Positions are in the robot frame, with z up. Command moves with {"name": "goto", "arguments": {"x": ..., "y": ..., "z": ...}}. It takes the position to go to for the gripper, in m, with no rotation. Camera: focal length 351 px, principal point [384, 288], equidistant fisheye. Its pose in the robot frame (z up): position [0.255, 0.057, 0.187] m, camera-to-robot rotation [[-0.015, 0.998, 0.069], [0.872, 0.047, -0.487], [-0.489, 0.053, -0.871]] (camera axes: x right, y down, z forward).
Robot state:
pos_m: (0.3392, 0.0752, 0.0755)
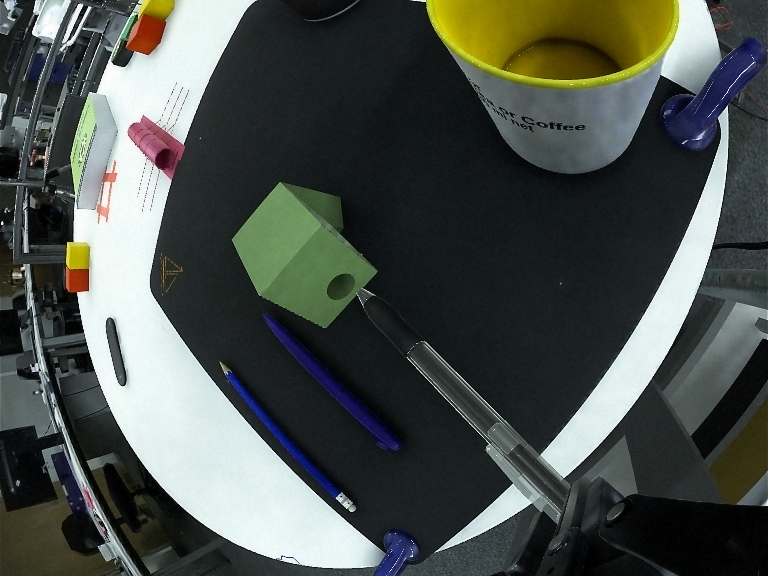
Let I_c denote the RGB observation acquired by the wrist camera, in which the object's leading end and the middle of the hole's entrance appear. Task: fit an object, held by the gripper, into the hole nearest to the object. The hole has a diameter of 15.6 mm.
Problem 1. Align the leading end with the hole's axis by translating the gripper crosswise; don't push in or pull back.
{"name": "goto", "arguments": {"x": 0.3453, "y": 0.0719, "z": 0.0742}}
